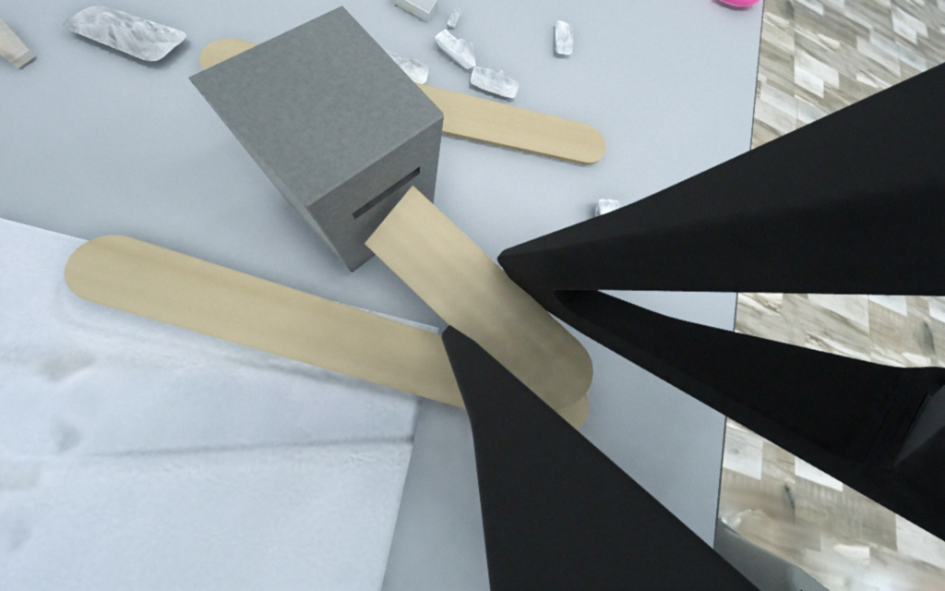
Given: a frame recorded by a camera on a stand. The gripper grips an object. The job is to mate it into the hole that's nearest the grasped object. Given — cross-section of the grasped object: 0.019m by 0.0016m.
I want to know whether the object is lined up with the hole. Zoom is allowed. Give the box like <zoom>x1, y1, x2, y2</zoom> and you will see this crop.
<zoom>250, 50, 600, 400</zoom>
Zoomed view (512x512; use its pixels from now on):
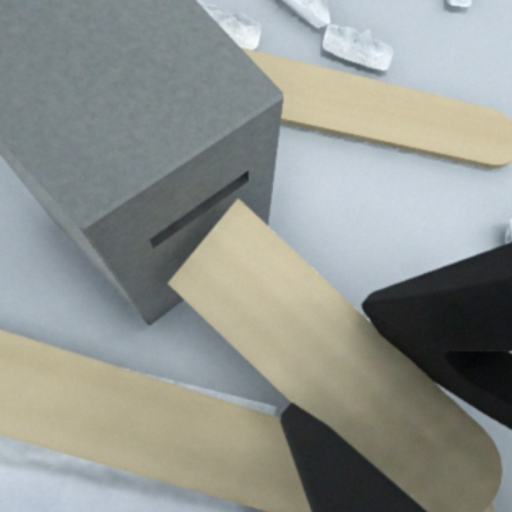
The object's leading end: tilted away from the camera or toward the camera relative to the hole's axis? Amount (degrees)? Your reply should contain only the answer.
Away, 1°
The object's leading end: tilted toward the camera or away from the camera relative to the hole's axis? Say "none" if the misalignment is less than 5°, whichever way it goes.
none
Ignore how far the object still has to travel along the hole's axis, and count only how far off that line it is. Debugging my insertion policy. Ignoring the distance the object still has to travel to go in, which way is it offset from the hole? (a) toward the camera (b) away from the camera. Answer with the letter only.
b
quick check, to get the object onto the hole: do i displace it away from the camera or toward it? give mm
toward the camera, 2 mm
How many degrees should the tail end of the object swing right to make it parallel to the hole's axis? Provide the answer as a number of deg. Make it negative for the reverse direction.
-4
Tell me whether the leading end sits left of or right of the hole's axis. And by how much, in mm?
Left, 4 mm
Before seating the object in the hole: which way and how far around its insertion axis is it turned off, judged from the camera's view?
counterclockwise 25°
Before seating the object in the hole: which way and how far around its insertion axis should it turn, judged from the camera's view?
clockwise 25°
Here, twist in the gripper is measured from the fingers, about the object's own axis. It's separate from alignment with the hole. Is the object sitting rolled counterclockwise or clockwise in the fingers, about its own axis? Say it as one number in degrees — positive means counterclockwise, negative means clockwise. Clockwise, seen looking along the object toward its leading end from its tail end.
18
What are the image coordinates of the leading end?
(204, 242)
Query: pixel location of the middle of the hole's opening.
(201, 208)
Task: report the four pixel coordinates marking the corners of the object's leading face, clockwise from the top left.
(238, 198), (241, 200), (172, 284), (167, 283)
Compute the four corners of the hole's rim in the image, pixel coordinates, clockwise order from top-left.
(149, 239), (248, 170), (248, 181), (153, 248)
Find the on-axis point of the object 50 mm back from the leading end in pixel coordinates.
(417, 444)
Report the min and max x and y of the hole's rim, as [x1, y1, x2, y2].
[149, 170, 248, 248]
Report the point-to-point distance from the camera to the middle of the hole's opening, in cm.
8.2 cm
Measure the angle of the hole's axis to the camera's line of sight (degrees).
65°
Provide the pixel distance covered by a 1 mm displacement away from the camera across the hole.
2.8
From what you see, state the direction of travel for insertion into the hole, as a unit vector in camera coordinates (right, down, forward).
[-0.68, -0.73, 0.03]
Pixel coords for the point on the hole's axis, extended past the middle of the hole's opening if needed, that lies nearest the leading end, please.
(216, 224)
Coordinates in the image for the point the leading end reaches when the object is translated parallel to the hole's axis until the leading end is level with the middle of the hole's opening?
(190, 227)
